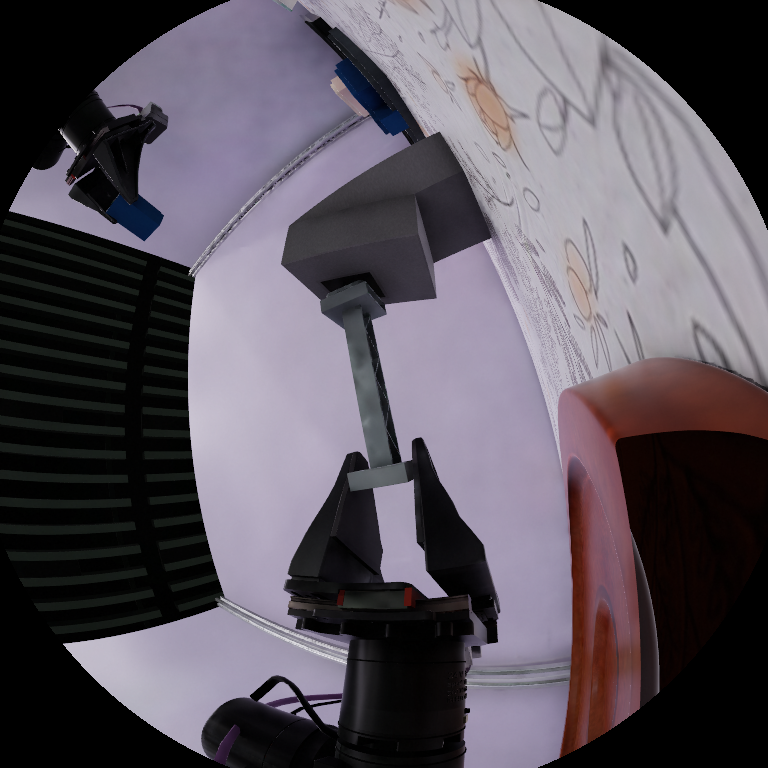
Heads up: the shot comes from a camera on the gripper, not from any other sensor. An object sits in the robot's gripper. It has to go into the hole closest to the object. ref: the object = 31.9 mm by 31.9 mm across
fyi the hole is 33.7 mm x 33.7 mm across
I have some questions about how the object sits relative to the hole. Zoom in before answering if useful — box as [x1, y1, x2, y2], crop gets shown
[210, 230, 450, 470]
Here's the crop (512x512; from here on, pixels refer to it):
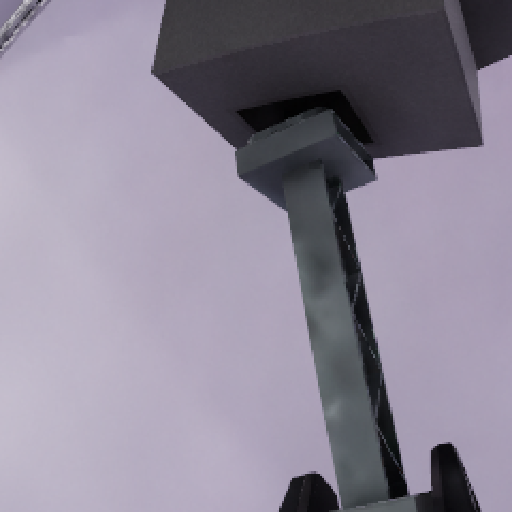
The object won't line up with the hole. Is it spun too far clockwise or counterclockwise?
It's spun 4° too far counterclockwise.
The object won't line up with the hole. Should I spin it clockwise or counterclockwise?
Spin it 4° clockwise.
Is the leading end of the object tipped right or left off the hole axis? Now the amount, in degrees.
11° left
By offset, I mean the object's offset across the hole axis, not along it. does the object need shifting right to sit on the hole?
yes
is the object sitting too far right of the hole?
no
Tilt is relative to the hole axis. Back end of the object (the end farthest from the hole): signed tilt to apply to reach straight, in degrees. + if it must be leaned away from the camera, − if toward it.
6°
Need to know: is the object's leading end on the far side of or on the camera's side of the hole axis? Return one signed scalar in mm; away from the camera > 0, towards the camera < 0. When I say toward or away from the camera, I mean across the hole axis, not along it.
-0.5
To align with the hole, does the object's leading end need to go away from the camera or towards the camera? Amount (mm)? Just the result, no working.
0.5 mm away
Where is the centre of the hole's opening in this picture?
(307,126)
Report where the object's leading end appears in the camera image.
(303,140)
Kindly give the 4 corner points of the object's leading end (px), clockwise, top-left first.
(244,138), (324,102), (359,143), (286,173)
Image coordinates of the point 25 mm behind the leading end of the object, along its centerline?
(316,210)
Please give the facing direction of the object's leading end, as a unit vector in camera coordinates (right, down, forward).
[-0.20, -0.94, 0.27]
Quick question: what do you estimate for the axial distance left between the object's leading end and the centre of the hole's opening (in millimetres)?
5.3
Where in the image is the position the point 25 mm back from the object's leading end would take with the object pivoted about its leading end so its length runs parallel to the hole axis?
(300,214)
